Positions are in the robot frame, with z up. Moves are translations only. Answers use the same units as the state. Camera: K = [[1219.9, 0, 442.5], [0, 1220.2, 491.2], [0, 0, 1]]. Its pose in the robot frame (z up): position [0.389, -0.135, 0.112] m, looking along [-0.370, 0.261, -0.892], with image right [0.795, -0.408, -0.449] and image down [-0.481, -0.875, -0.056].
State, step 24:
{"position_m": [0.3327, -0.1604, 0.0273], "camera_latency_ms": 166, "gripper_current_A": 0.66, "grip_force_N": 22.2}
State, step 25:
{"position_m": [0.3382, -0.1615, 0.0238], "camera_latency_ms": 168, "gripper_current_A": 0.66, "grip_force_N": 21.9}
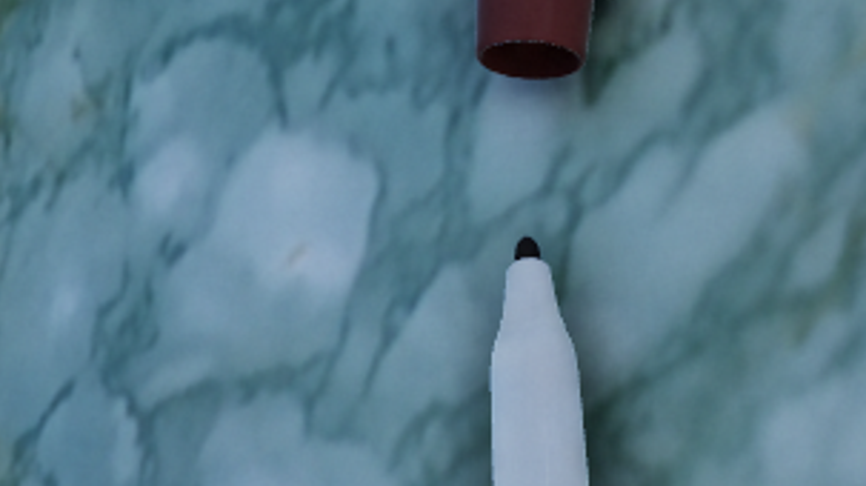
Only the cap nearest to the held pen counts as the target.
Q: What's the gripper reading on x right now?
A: 0.3382 m
